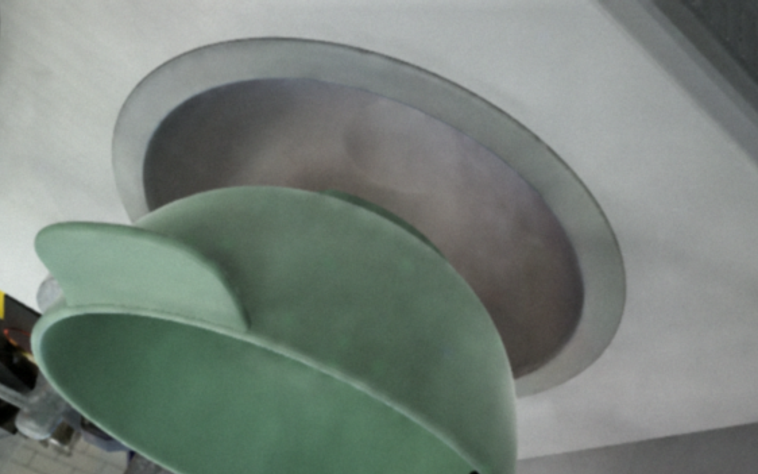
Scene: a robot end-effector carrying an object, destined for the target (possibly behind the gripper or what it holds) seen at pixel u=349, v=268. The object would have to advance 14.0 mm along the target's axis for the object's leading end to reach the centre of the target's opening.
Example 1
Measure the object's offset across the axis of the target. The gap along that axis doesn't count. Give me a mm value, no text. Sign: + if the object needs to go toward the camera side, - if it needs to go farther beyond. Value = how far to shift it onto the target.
-16.4
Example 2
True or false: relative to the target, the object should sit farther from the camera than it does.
True
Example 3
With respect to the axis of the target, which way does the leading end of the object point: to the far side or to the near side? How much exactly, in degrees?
Near side, 1°
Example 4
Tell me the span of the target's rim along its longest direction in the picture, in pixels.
466 px
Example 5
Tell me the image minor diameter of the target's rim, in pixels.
266 px
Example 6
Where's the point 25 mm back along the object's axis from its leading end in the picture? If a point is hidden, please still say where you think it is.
x=308, y=347
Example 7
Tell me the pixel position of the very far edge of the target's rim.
x=309, y=358
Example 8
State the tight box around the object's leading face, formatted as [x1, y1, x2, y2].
[222, 184, 462, 343]
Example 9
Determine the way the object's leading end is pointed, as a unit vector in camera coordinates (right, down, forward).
[0.31, -0.78, 0.55]
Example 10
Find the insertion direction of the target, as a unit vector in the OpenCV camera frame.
[0.32, -0.76, 0.56]
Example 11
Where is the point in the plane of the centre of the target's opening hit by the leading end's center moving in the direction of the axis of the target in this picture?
x=354, y=238
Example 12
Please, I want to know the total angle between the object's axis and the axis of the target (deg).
1°
